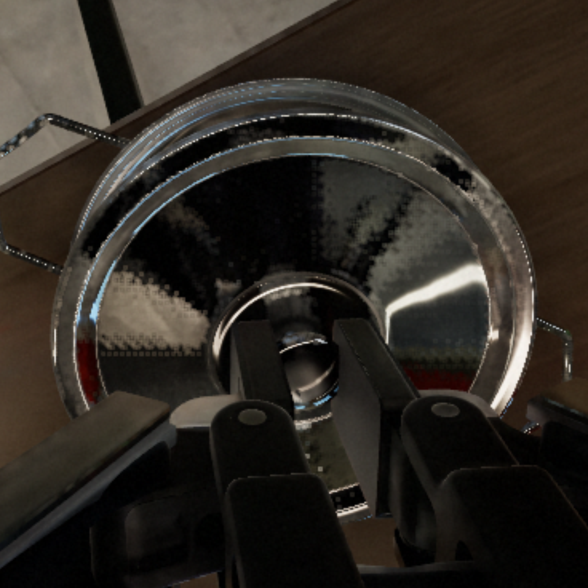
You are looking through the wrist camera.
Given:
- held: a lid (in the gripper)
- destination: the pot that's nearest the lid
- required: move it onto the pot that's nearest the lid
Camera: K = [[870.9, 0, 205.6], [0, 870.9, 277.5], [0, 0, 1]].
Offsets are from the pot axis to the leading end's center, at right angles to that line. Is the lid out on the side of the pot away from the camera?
Yes
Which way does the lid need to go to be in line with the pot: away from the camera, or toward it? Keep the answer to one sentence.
It needs to go toward the camera.
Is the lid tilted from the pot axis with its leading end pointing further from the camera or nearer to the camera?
Nearer
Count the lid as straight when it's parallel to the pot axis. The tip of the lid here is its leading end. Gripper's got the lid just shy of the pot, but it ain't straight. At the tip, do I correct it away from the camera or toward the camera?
Away
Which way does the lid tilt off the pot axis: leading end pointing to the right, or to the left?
Left
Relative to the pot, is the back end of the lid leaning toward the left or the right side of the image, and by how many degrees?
Toward the right side, 5 degrees
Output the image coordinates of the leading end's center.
[294, 342]
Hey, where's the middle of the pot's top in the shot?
[287, 303]
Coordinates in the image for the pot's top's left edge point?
[68, 327]
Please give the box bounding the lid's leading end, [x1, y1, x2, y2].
[51, 108, 533, 525]
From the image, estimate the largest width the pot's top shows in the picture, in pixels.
452 px
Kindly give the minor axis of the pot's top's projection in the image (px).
409 px
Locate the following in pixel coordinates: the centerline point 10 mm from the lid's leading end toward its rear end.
[301, 368]
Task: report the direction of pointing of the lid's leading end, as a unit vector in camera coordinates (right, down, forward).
[-0.05, -0.45, 0.89]
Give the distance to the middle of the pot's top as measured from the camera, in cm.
19.4 cm
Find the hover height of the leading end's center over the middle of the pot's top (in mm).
17.2 mm
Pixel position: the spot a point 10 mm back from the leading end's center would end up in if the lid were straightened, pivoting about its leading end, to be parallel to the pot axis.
[297, 365]
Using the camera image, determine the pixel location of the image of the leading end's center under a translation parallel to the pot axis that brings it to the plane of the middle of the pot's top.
[290, 308]
